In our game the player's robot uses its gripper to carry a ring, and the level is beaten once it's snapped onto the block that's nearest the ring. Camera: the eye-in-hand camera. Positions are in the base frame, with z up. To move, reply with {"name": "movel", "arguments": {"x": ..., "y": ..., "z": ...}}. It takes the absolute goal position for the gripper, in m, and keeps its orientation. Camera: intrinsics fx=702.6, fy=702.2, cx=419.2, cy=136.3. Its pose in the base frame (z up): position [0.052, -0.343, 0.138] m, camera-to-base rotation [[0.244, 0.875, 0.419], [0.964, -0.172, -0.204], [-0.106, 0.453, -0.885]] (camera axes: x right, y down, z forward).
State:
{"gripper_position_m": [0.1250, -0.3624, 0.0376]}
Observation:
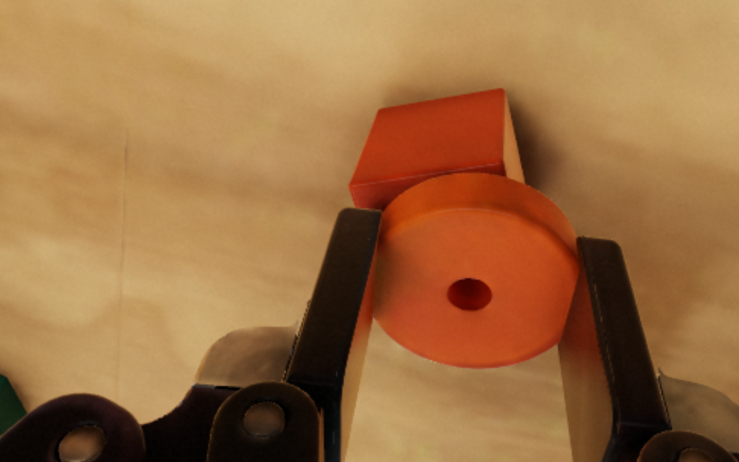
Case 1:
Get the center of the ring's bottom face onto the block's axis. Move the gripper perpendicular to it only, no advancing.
{"name": "movel", "arguments": {"x": 0.1241, "y": -0.3678, "z": 0.0376}}
